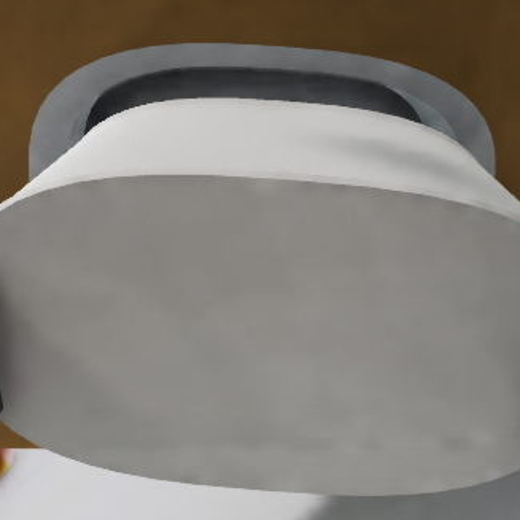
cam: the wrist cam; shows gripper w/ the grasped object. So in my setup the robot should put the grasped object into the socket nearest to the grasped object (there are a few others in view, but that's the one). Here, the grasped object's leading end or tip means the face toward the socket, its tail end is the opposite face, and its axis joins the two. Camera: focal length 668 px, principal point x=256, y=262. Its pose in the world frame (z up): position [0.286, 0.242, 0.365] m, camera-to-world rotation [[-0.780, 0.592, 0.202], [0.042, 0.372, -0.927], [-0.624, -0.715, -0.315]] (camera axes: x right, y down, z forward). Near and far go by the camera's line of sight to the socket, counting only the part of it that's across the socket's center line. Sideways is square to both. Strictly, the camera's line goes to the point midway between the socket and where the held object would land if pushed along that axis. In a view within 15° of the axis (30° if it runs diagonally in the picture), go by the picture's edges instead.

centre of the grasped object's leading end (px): x=276, y=219
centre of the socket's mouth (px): x=267, y=191
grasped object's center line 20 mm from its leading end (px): x=275, y=266
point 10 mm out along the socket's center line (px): x=273, y=205
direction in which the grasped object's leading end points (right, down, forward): [0.03, -0.39, 0.92]
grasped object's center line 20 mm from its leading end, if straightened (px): x=292, y=259
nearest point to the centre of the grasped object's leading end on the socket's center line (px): x=277, y=216
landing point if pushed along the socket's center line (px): x=266, y=194

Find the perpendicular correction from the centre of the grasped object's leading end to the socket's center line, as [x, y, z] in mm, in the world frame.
[-0.5, 0.0, 0.3]

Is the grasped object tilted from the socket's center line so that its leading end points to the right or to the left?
right

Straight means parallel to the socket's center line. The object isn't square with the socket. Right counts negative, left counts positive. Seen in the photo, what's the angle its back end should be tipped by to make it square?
-7°

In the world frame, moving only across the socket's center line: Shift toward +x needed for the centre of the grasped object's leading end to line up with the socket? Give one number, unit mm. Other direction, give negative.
0

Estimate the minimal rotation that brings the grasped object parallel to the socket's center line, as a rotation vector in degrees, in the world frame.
[-2, 0, 7]

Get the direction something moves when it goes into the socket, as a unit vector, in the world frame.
[0.05, -1.00, 0.00]

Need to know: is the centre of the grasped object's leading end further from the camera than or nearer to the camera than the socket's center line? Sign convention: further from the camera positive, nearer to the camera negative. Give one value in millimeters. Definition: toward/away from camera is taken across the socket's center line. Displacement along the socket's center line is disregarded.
0

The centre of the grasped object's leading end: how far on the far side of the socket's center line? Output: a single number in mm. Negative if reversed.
0
